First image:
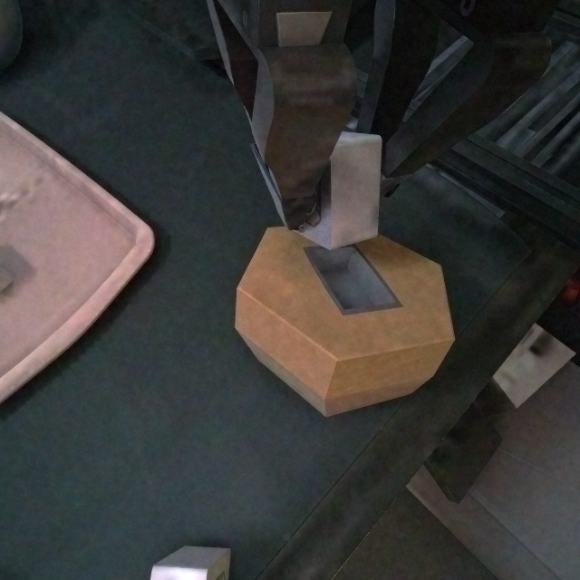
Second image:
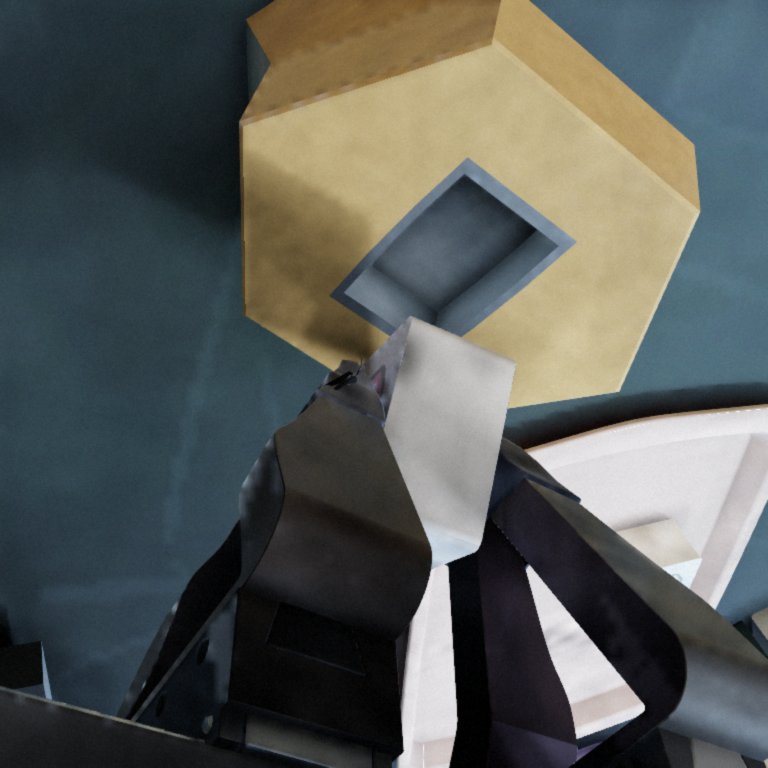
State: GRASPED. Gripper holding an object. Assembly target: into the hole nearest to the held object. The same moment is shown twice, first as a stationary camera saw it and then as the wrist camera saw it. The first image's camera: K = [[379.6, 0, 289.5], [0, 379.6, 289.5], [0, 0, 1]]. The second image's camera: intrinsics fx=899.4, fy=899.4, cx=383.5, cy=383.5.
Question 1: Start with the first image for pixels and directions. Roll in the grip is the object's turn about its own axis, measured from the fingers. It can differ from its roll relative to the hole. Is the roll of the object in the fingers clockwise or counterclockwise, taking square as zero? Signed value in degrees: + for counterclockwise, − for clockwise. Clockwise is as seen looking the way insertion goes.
7

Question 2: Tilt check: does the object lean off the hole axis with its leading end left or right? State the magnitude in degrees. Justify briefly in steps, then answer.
Leading end at (327, 231)
20 mm back along its center line: (326, 182)
If it were straight, that would be at (337, 185)
The difference has a component of 12.0 px left
At about 2.63 px/mm, that's 12.0 / 2.63 = 4.6 mm
Its back end leans asin(4.6 / 20) = 13° that way, so its leading end points right
Answer: 13° right

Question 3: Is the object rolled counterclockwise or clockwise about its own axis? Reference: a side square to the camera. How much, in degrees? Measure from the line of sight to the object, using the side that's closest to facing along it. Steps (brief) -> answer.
Across its leading end, its midline runs from (305, 237) to (348, 226)
Square to the camera, that would run from (301, 232) to (353, 230)
So it's rolled about 34° counterclockwise
Answer: 34° counterclockwise

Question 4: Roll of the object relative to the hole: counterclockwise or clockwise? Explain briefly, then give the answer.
Across its leading end, its midline runs from (305, 237) to (348, 226)
Matched to the hole, that would run from (303, 235) to (350, 227)
So it's rolled about 10° counterclockwise
Answer: counterclockwise

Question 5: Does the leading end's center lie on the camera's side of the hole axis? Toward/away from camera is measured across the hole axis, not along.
no

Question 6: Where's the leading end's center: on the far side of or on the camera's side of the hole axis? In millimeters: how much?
7.1 mm to the far side

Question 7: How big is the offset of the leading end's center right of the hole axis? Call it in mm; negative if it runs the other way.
-12.9

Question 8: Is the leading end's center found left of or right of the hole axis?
left

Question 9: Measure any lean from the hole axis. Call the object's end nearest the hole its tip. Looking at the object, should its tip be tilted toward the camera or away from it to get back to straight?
away
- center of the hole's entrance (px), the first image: (349, 274)
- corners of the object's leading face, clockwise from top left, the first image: (283, 225), (324, 216), (377, 238), (331, 251)
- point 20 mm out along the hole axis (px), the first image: (361, 233)
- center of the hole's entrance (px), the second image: (445, 270)
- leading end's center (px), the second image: (424, 371)
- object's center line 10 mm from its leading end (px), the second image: (412, 416)
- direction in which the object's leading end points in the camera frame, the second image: [0.23, -0.87, 0.44]
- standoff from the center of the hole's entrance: 13.4 mm
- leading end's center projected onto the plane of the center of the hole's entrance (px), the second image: (433, 325)
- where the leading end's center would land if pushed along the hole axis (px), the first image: (321, 258)
